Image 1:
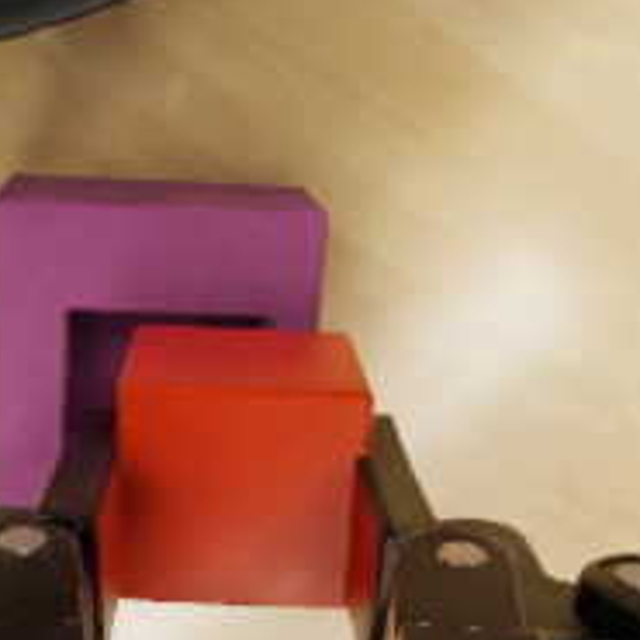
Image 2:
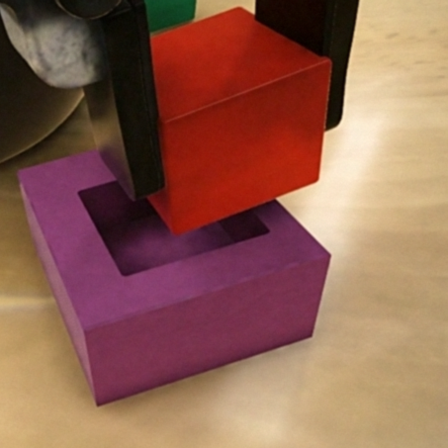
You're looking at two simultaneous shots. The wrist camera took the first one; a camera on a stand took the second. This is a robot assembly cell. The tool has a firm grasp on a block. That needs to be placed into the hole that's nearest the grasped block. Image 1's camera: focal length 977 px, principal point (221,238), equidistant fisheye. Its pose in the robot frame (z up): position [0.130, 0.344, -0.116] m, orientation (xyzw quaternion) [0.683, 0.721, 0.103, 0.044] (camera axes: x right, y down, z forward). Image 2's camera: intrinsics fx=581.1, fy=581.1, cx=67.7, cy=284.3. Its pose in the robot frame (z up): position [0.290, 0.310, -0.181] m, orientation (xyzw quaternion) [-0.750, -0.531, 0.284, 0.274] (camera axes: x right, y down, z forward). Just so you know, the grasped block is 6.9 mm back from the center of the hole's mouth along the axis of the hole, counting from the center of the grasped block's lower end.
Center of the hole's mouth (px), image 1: (166,411)
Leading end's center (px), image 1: (238,426)
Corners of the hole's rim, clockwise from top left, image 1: (64,307), (276,316), (260,505), (62,499)
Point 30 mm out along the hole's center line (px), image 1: (171,495)
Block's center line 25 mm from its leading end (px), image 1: (240,498)
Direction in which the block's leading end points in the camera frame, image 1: [0.01, -0.21, 0.98]
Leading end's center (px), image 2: (211,170)
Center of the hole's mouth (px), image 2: (166,210)
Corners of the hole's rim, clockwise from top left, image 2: (76,191), (202,155), (272,232), (122,277)
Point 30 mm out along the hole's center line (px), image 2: (163,86)
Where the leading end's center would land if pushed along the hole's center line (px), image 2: (210,195)
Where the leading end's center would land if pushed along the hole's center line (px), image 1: (234,410)
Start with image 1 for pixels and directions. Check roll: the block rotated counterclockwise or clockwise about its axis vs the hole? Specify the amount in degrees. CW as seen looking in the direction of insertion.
Counterclockwise, 1°
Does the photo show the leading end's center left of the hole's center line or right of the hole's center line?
Right
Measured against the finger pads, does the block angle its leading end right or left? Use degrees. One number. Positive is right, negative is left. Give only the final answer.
0
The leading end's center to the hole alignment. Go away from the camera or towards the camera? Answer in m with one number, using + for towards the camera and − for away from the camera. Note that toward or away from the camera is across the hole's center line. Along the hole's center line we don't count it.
0.0015
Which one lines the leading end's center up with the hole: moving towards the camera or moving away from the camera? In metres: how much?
Towards, 0.0015 m
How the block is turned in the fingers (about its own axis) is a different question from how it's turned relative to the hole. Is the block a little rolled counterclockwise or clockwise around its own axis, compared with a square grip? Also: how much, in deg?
0°
